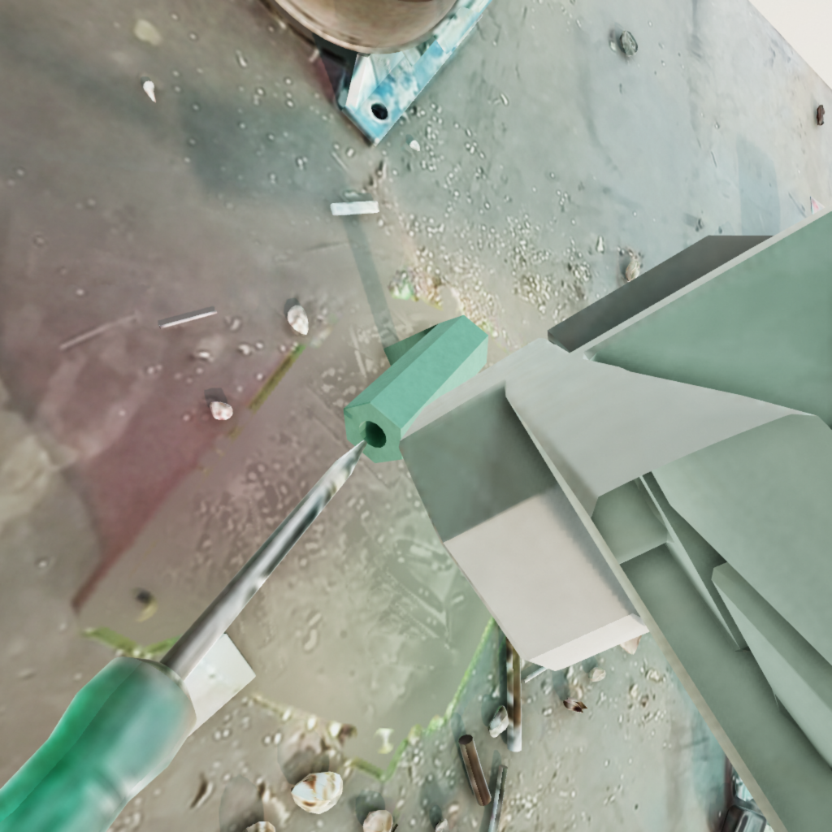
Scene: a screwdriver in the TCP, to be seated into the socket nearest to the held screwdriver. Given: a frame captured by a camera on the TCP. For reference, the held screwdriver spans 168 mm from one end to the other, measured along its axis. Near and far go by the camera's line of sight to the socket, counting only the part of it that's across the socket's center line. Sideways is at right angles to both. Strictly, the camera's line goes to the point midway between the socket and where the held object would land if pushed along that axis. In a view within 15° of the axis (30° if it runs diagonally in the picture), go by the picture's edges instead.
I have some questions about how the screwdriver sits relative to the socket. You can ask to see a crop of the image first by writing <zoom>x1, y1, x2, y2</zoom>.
<zoom>270, 400, 390, 520</zoom>
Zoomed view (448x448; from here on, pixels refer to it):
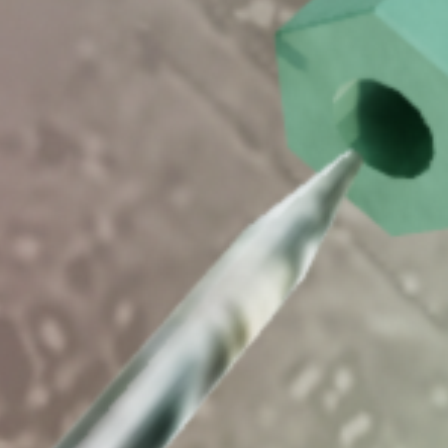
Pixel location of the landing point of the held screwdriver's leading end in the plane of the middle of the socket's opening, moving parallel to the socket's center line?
(381,130)
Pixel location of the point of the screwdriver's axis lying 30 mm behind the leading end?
(164,383)
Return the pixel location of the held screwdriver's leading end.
(353,159)
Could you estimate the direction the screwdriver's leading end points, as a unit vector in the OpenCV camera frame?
[0.33, -0.45, 0.83]
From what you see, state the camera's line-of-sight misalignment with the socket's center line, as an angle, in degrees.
51 degrees
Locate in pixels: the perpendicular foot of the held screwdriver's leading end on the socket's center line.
(354,157)
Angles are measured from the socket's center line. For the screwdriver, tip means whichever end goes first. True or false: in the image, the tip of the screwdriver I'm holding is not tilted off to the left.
False
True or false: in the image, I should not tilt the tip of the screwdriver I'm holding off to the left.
True
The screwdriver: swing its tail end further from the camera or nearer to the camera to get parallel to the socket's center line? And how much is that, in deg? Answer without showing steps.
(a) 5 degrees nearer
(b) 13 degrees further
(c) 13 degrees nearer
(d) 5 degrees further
b
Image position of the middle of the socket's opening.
(382,129)
